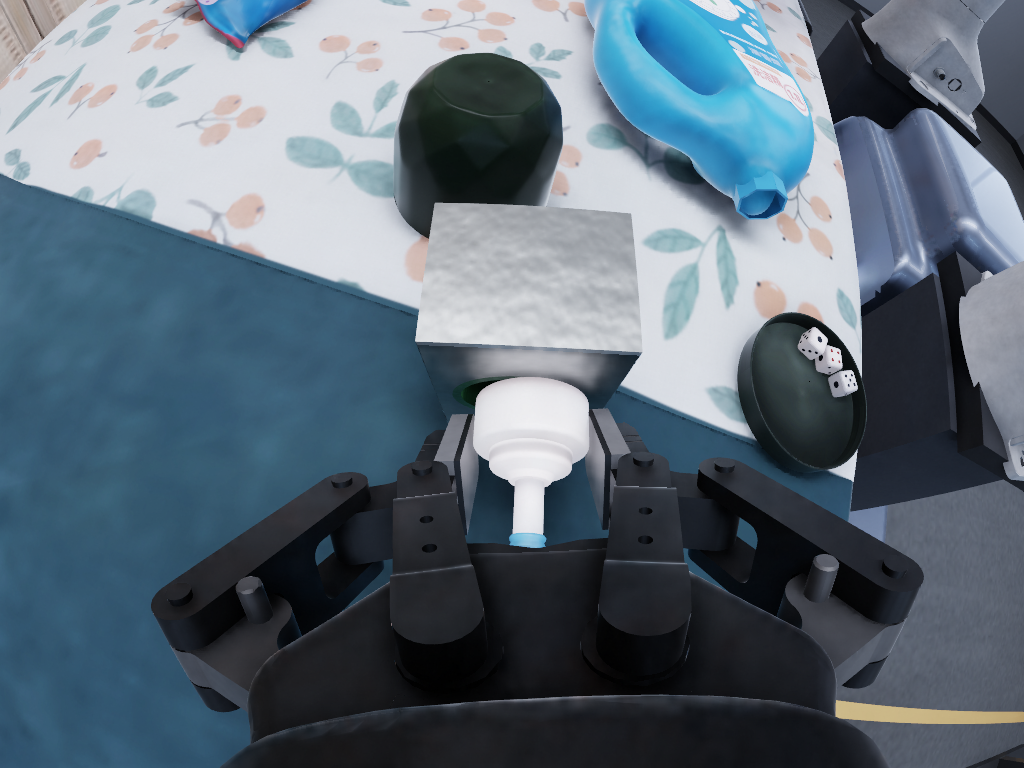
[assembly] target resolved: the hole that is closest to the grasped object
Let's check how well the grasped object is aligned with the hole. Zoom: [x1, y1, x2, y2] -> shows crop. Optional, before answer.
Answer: [420, 320, 720, 620]
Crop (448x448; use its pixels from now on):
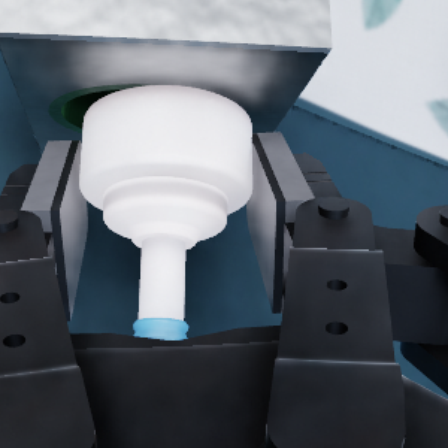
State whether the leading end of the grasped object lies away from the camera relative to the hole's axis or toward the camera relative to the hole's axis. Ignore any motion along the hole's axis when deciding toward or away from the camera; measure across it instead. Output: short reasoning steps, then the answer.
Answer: Leading end at (167, 126), hole at (146, 117)
Gap along the axis ≈ 3.6 mm
Pushed straight in, it lands at (167, 110)
Its miss has a component of 8.1 px toward the camera
Scale that way ≈ 1.4 px/mm
Offset = 8.1 / 1.4 = 5.8 mm
Answer: Toward
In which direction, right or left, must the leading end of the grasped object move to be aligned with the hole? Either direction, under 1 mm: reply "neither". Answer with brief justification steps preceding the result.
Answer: Leading end at (167, 126), hole at (146, 117)
Gap along the axis ≈ 3.6 mm
Pushed straight in, it lands at (167, 110)
Its miss has a component of 21.3 px right
Scale that way ≈ 4.67 px/mm
Offset = 21.3 / 4.67 = 4.6 mm
Answer: Left
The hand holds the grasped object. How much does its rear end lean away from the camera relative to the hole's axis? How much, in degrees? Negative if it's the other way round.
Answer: -11
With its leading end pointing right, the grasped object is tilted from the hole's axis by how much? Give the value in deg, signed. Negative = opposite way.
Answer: 0
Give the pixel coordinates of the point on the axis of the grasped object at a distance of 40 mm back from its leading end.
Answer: (161, 315)
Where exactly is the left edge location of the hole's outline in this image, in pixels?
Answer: (61, 114)
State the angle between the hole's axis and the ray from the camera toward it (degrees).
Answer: 73°
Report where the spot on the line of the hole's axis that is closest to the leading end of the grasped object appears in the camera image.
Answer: (145, 133)
